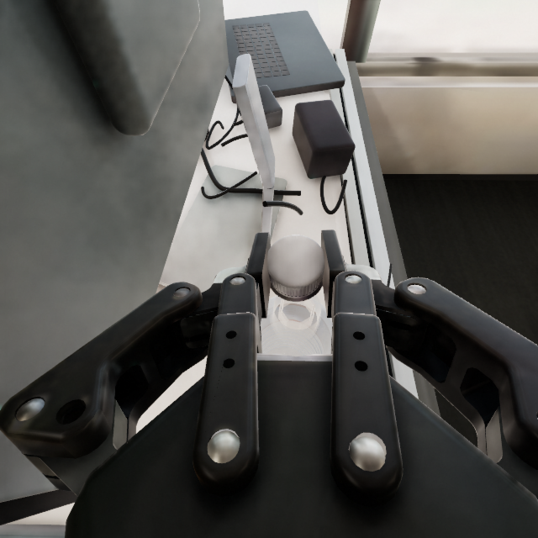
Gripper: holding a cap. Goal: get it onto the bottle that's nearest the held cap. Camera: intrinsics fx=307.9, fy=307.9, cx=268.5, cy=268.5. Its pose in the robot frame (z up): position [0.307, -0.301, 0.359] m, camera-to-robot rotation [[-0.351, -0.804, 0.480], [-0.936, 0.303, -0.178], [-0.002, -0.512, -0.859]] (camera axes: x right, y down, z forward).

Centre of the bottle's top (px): [297, 307]
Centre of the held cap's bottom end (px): [295, 274]
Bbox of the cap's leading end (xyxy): [267, 249, 325, 302]
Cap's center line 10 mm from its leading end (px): [295, 265]
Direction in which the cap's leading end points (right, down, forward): [0.09, 0.42, 0.90]
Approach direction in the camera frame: [0.00, 0.51, 0.86]
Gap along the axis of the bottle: 36.6 mm
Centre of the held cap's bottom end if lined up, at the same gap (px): [303, 275]

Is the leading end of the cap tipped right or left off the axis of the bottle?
Right

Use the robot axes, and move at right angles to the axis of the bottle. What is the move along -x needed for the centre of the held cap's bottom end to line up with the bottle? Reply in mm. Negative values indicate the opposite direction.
1.8

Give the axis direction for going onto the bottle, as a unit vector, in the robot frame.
[0.00, 0.00, -1.00]

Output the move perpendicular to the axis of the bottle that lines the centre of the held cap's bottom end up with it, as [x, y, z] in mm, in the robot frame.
[-1.8, -3.1, 0.0]

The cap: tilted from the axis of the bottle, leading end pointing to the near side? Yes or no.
No

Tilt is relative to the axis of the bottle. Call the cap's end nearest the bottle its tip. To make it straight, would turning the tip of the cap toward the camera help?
Yes

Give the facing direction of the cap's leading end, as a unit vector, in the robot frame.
[0.06, -0.12, -0.99]
